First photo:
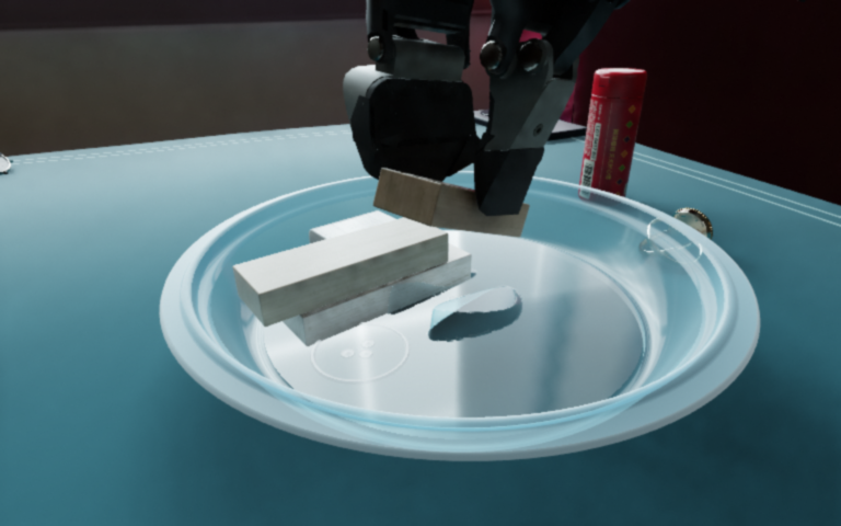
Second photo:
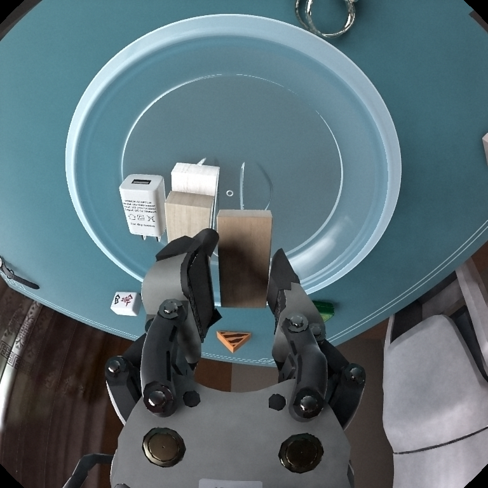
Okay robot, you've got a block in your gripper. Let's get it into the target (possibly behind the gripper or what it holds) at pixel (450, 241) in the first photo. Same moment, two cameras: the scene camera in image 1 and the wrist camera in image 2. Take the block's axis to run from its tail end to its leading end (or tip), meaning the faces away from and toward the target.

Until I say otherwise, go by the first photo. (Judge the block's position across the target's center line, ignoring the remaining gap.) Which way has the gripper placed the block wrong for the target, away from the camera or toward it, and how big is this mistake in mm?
Toward the camera, 18.7 mm.

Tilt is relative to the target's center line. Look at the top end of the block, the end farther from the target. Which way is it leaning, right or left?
Right

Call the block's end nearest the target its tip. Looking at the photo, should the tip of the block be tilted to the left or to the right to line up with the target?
To the right.

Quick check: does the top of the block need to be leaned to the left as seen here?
Yes.

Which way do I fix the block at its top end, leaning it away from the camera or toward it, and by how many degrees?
Toward the camera, 17°
